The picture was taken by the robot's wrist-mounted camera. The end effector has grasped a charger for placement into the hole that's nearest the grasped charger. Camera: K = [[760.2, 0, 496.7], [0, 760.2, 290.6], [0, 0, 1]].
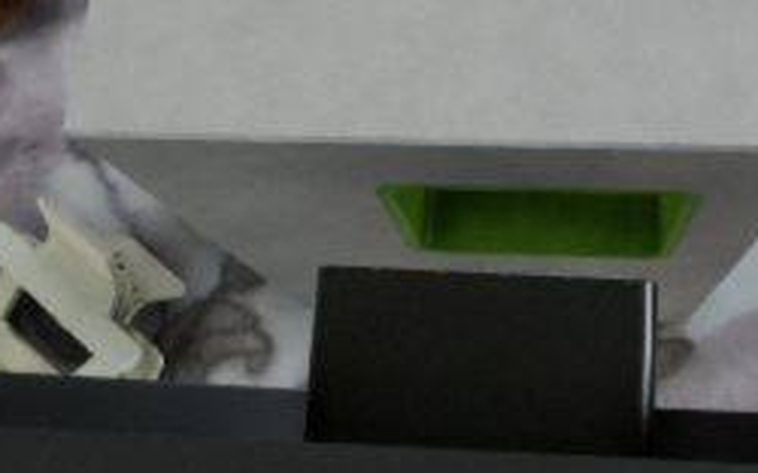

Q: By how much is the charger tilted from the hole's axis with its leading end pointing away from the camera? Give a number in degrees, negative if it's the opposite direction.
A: -6

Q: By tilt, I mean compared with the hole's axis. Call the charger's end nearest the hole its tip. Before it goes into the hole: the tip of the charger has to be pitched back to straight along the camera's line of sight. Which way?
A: Away from the lens

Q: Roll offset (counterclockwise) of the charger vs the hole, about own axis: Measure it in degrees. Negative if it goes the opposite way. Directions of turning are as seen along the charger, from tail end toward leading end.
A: -3

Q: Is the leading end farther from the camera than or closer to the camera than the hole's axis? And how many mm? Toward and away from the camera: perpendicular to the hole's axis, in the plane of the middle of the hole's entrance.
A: 17 mm closer

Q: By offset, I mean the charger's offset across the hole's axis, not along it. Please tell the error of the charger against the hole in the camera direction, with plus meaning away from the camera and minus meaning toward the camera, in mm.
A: -17 mm

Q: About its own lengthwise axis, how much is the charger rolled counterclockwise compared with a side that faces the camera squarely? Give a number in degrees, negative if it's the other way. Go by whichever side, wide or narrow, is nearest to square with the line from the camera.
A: 1
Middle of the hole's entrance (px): x=537, y=226
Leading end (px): x=488, y=287
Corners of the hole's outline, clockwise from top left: x=389, y=188, x=687, y=195, x=657, y=257, x=422, y=249
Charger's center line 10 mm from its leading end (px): x=484, y=362
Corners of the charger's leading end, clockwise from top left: x=311, y=261, x=663, y=277, x=624, y=307, x=357, y=295
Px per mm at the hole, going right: 6.2
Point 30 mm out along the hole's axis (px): x=529, y=415
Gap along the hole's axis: 15 mm
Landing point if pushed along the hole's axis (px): x=494, y=184
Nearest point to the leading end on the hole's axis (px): x=534, y=316
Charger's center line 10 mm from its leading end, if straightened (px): x=484, y=361
